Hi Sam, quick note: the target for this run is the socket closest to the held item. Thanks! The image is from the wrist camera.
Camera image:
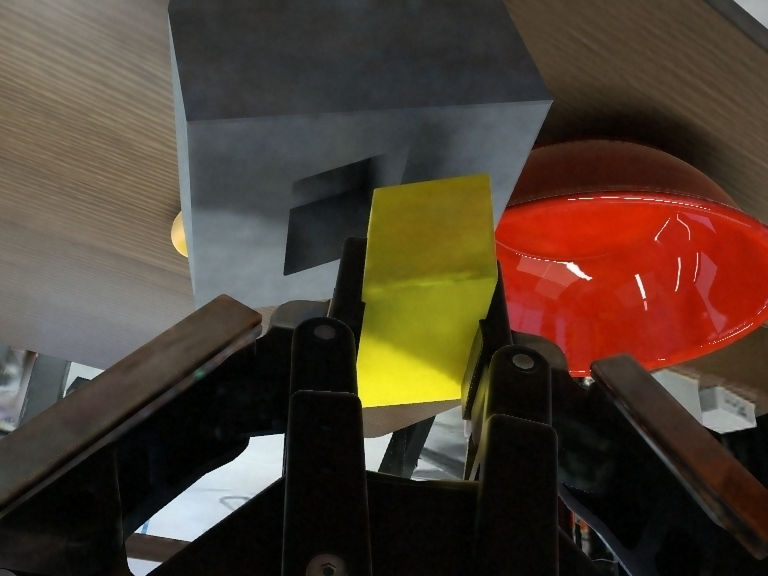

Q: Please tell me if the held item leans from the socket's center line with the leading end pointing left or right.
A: Right
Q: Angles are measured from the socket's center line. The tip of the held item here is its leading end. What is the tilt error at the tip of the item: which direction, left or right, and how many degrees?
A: Right, 15°
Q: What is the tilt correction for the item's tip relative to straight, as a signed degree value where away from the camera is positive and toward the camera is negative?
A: -19°
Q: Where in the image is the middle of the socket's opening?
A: (341, 216)
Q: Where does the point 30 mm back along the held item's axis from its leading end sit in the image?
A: (413, 324)
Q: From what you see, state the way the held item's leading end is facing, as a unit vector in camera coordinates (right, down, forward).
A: [0.07, -0.67, 0.74]
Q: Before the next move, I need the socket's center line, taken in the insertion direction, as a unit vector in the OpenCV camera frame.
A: [-0.25, -0.82, 0.52]
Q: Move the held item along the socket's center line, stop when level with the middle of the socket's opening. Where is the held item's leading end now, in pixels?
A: (403, 199)
